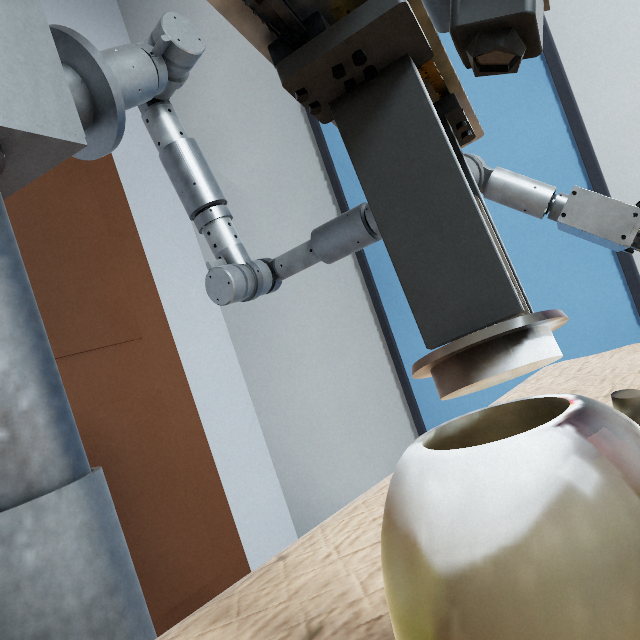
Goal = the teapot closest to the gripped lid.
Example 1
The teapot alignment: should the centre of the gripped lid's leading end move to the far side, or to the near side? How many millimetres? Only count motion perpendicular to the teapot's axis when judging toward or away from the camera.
9.1 mm to the near side
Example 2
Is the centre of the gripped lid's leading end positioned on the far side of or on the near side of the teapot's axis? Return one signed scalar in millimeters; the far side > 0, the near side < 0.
9.1
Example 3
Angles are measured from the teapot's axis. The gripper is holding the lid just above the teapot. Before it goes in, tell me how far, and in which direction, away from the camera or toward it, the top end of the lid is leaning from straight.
13 degrees, away from the camera
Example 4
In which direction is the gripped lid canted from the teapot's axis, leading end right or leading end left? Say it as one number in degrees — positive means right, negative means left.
3
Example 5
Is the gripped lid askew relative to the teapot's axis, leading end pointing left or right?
right
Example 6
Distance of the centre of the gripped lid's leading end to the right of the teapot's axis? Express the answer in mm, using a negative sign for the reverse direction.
5.6
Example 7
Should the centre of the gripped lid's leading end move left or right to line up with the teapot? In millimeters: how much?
5.6 mm left
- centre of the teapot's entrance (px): (493, 422)
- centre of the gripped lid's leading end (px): (500, 378)
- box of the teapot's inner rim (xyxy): [421, 397, 570, 450]
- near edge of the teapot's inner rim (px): (498, 440)
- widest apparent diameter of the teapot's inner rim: 153 px
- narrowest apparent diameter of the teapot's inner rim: 34 px
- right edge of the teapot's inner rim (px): (569, 400)
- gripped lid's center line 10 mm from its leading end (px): (486, 345)
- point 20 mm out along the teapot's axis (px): (468, 351)
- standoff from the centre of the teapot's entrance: 9.0 mm
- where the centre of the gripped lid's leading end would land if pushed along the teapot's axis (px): (511, 409)
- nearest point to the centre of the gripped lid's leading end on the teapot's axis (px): (481, 390)
